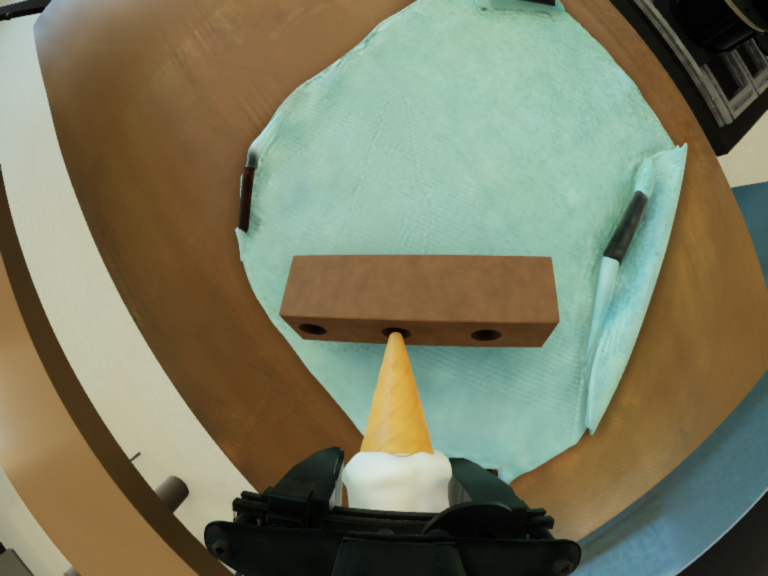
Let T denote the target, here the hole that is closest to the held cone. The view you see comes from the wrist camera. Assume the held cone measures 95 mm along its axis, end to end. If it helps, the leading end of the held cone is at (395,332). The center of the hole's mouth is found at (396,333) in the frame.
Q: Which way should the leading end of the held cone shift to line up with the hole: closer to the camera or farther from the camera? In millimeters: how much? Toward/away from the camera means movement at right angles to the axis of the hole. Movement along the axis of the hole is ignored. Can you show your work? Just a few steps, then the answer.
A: Leading end at (395,332), hole at (396,333)
Gap along the axis ≈ 2.6 mm
Pushed straight in, it lands at (396,327)
Its miss has a component of 6.0 px closer to the camera
Scale that way ≈ 0.79 px/mm
Offset = 6.0 / 0.79 = 7.6 mm
Final answer: 7.6 mm farther
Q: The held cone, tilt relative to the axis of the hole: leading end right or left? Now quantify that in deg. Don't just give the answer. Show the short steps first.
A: Leading end at (395,332)
50 mm back along its center line: (396,447)
If it were straight, that would be at (384,447)
The difference has a component of 12.5 px right
At about 2.52 px/mm, that's 12.5 / 2.52 = 5.0 mm
Its tail end leans asin(5.0 / 50) = 6° that way, so its leading end points left
Final answer: 6 deg left
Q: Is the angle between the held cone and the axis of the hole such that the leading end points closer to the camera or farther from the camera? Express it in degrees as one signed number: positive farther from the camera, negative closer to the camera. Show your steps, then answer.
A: If it were straight, the held cone would be seen about 69° from end-on
It's seen about 67° from end-on
Its tail end leans 69 - 67 = 2° closer to the camera, so its leading end points farther from the camera
Final answer: 2
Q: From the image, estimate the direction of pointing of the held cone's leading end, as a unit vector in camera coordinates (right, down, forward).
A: [0.00, -0.86, 0.51]
